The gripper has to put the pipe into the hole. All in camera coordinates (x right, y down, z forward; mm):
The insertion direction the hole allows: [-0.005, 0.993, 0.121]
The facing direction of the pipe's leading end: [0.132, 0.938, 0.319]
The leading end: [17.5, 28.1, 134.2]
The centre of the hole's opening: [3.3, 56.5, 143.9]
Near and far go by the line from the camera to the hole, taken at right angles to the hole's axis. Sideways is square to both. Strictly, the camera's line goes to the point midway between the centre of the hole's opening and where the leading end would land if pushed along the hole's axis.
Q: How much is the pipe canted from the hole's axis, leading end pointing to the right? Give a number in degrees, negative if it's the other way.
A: 7
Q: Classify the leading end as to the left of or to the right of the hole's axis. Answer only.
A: Right
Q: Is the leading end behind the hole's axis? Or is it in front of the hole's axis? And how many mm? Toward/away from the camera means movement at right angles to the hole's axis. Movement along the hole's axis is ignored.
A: 5.1 mm in front
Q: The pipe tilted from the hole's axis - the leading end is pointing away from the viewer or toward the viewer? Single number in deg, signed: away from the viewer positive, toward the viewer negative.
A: 12
